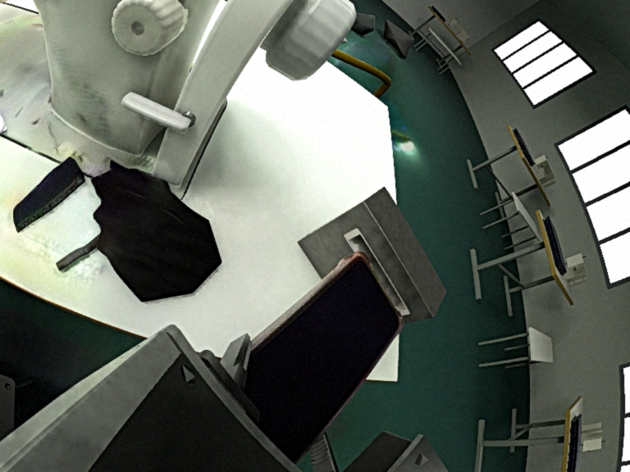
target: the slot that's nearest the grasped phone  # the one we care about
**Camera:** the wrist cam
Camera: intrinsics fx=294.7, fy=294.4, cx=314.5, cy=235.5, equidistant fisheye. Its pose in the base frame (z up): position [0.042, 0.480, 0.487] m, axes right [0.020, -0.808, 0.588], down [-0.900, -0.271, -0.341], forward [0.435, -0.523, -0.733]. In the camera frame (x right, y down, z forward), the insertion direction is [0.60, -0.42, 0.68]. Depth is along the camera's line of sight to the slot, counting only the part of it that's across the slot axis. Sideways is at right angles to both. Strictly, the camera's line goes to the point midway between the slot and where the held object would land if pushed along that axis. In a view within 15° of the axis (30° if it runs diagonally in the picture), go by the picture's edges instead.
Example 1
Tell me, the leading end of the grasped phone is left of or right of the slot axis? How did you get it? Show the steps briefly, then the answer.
Leading end at (379, 288), slot at (378, 275)
Gap along the axis ≈ 13.8 mm
Pushed straight in, it lands at (386, 279)
Its miss has a component of 9.3 px right
Scale that way ≈ 1.08 px/mm
Offset = 9.3 / 1.08 = 8.6 mm
So: right
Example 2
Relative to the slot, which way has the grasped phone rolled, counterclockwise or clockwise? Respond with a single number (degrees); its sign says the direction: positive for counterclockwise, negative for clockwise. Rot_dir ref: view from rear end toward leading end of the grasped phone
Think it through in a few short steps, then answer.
Across its leading end, its midline runs from (359, 254) to (398, 319)
Matched to the slot, that would run from (358, 254) to (398, 319)
So it's rolled about 1° clockwise
So: -1
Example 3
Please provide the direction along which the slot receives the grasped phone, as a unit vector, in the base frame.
[0.69, -0.72, 0.00]
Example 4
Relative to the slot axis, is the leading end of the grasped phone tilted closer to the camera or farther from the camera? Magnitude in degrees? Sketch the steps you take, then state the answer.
If it were straight, the grasped phone would be seen about 45° from end-on
It's seen about 45° from end-on
Its rear end leans 45 - 45 = 0°
So: 0 degrees
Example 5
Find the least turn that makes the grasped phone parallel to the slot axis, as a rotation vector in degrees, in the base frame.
[0, 0, 0]
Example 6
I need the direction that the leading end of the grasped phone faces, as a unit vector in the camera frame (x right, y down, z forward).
[0.60, -0.42, 0.67]
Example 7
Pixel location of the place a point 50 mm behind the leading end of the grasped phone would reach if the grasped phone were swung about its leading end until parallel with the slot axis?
(349, 323)
